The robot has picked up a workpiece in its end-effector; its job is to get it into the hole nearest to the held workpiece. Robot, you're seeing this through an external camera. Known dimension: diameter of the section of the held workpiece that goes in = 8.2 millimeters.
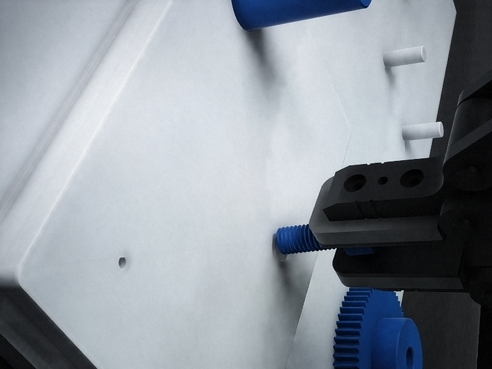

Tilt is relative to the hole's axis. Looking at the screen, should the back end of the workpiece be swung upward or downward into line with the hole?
downward
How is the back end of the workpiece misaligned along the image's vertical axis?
Tilted up
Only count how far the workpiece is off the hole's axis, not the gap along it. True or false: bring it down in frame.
True
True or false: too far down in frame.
False
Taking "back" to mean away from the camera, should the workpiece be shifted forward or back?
back
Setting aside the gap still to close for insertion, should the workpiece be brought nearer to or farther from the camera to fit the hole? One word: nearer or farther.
farther
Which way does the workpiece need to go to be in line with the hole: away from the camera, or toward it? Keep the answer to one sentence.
It needs to go away from the camera.
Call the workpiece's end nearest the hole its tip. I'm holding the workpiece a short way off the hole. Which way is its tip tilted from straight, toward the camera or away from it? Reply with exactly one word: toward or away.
toward
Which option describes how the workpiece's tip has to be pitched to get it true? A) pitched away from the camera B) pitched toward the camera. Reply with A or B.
A
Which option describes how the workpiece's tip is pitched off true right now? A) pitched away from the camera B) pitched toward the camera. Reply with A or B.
B
